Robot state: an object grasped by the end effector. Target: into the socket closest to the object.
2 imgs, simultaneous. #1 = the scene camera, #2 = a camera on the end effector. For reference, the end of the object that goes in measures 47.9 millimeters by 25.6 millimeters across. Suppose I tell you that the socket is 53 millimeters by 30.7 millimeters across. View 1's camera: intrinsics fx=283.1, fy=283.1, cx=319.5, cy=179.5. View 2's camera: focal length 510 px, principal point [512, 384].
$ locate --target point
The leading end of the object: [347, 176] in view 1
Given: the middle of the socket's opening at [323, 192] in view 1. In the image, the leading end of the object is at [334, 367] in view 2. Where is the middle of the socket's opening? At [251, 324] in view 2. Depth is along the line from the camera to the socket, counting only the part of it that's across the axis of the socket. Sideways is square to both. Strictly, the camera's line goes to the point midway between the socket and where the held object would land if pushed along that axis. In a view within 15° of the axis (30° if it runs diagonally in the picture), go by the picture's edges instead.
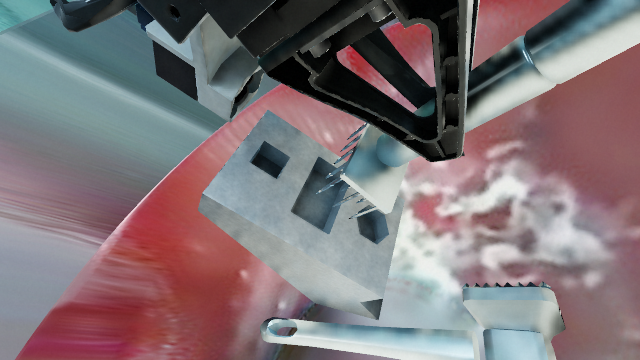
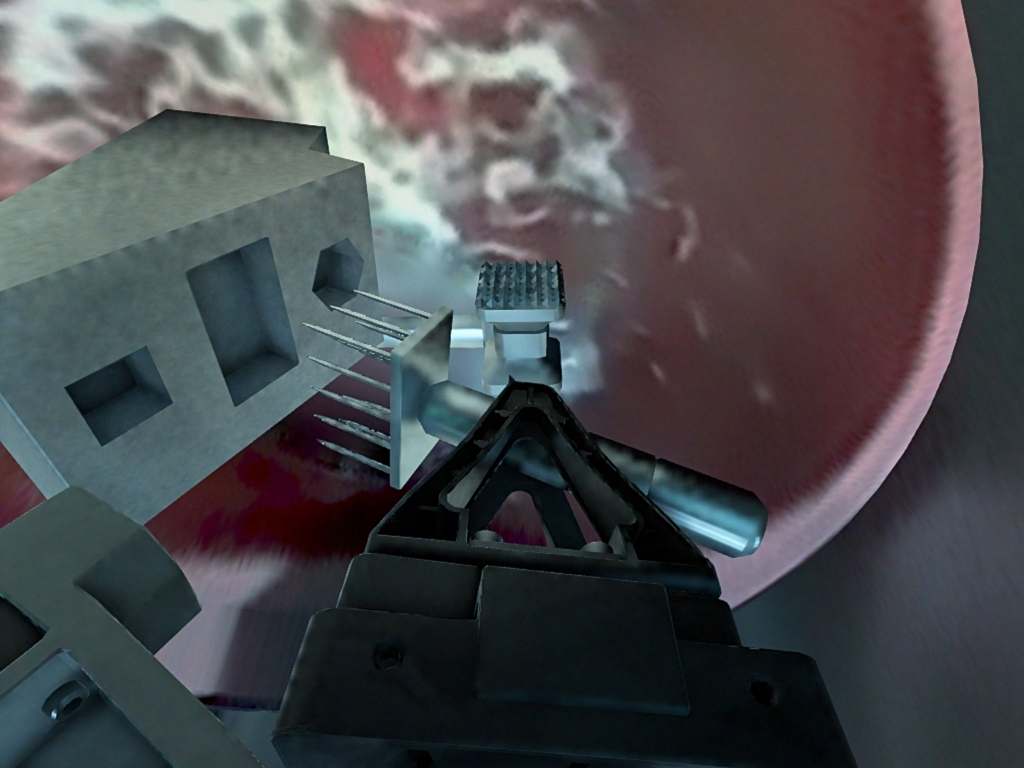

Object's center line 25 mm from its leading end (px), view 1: [374, 160]
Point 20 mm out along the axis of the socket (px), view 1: [337, 180]
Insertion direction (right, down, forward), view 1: [-0.44, 0.43, 0.79]
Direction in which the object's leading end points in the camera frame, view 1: [-0.48, 0.33, 0.81]
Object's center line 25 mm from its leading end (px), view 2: [401, 393]
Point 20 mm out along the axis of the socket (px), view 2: [295, 342]
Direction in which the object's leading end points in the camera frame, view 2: [-0.92, -0.33, 0.21]
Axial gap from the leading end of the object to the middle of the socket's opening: 35.0 mm
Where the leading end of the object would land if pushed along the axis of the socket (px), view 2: [256, 335]
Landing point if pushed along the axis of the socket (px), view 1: [322, 198]
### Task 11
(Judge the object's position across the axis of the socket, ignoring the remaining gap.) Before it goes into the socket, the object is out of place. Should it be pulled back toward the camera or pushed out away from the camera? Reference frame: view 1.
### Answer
Pushed out
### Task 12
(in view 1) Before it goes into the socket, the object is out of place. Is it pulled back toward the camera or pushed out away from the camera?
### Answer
Pulled back
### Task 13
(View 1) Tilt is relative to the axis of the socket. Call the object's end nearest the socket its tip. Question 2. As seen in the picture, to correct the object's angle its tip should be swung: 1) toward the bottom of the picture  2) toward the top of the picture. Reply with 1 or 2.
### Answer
1
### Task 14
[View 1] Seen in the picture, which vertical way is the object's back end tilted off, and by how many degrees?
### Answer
Down, 6°
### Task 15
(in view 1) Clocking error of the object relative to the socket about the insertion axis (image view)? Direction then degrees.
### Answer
CW 3 deg
